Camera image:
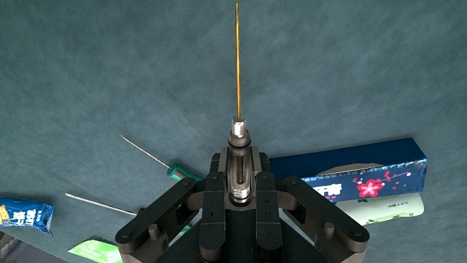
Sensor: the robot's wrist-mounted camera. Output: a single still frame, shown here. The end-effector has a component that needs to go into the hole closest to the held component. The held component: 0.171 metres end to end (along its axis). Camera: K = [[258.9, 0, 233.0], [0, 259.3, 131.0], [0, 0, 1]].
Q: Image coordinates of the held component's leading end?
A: (240, 196)
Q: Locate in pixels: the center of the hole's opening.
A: (240, 196)
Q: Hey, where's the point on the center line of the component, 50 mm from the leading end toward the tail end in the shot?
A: (239, 158)
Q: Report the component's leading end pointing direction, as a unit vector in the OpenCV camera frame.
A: [0.03, 0.80, 0.60]
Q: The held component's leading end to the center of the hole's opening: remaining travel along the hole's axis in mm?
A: 1.1 mm
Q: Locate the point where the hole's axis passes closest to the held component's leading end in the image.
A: (240, 195)
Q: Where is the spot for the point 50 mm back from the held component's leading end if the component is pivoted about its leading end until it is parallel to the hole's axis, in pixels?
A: (239, 160)
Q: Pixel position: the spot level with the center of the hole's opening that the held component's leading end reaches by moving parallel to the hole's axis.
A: (240, 197)
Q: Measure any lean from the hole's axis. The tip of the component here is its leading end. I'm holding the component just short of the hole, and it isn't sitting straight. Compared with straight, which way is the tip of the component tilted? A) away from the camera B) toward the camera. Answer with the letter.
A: B
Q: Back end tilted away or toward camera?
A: away
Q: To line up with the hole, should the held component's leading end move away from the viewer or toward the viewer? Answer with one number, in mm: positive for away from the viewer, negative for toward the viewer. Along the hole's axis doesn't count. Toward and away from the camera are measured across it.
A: 0.6
